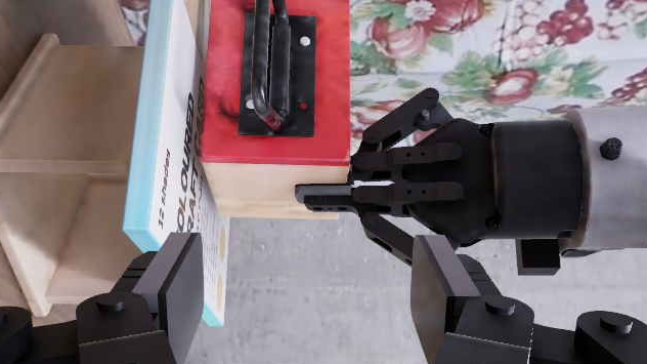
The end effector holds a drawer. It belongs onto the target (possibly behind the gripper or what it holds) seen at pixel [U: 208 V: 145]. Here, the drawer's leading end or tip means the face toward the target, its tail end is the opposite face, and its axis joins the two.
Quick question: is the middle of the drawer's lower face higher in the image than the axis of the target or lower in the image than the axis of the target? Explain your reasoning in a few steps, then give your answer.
Leading end at (216, 114), target at (208, 145)
Gap along the axis ≈ 7.4 mm
Pushed straight on, it lands at (205, 114)
Its miss has a component of 31.6 px up in the image
Scale that way ≈ 1.41 px/mm
Offset = 31.6 / 1.41 = 22.4 mm
Answer: Higher
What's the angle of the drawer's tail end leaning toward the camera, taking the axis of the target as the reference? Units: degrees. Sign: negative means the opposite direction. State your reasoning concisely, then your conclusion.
If it were straight, the drawer would be seen about 82° from end-on
It's seen about 83° from end-on
Its tail end leans 83 - 82 = 1° away from the camera, so its leading end points toward the camera
Answer: -1
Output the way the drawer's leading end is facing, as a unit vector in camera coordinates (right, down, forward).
[-1.00, -0.03, -0.04]
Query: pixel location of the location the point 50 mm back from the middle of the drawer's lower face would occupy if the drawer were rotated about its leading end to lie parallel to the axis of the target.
(287, 115)
